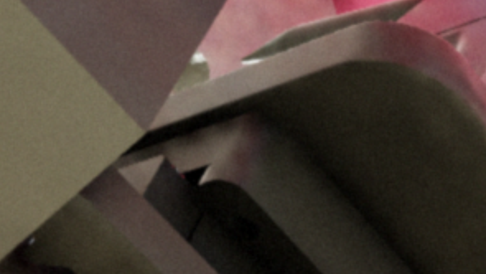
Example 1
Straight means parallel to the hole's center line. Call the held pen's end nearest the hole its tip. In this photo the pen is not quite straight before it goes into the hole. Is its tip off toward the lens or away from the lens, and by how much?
Toward the lens, 6°
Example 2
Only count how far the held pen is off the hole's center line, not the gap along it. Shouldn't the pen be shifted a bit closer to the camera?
Yes
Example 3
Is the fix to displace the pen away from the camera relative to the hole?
No
